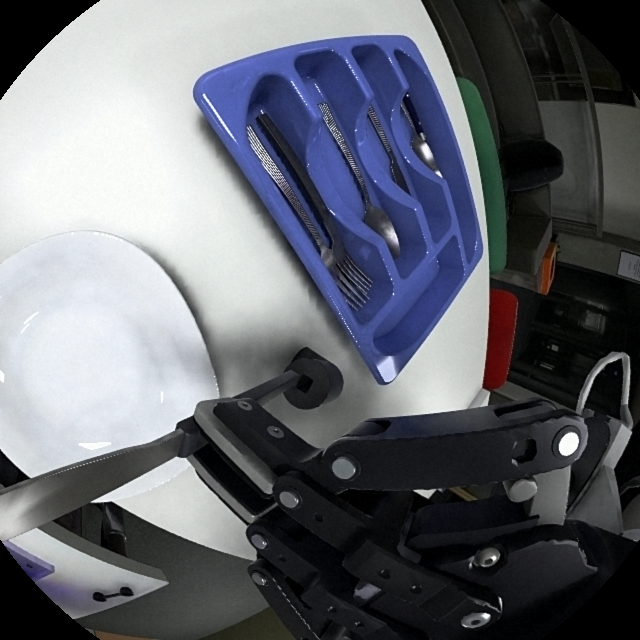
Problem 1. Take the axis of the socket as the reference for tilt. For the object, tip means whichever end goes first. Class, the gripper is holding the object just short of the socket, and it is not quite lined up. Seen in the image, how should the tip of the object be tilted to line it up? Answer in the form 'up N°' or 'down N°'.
down 11°
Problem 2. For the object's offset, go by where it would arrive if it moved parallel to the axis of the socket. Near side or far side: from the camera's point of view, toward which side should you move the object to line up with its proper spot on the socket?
Near side
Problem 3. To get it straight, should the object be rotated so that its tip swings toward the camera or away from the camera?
Toward the camera
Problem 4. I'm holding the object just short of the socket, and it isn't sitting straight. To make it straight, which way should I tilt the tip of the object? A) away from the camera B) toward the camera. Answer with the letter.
B
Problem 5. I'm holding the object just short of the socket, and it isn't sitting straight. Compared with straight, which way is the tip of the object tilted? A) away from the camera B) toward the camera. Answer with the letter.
A
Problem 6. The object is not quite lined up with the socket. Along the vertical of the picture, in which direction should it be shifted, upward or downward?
Downward
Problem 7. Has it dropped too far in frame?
No
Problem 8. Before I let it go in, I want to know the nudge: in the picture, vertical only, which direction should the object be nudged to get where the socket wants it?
Down
